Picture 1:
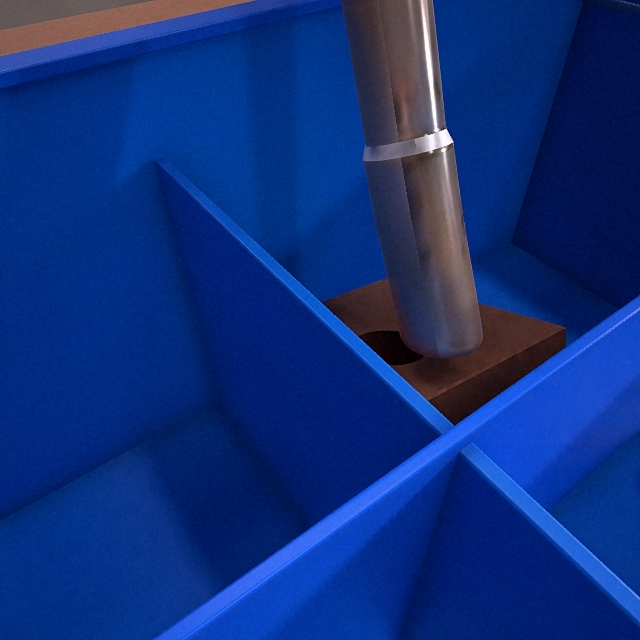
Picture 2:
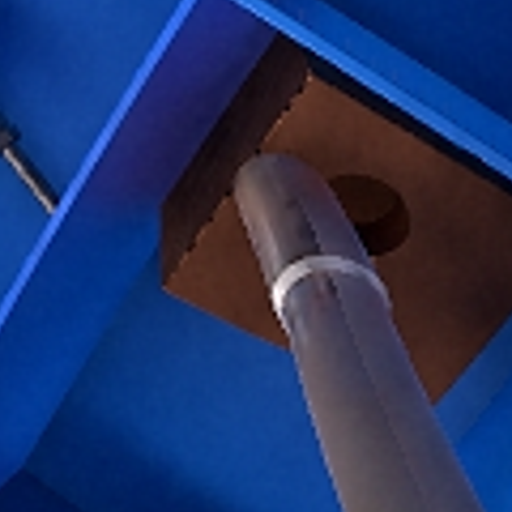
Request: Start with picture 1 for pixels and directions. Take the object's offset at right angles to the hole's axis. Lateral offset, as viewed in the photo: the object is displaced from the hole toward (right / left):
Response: Right
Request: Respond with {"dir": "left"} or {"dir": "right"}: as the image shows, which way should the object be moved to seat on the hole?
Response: {"dir": "left"}
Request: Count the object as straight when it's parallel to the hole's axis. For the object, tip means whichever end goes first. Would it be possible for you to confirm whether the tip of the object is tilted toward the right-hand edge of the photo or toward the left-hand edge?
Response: It is tilted toward the right-hand edge.
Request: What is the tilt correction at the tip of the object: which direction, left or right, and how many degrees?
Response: Left, 4°
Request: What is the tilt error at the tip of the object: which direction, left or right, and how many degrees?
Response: Right, 4°
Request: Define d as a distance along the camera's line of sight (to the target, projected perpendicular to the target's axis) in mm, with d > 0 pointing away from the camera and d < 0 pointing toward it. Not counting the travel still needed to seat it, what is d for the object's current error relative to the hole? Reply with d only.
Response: -15.7
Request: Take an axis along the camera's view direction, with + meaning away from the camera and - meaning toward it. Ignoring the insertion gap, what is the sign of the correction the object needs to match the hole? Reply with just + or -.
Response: +
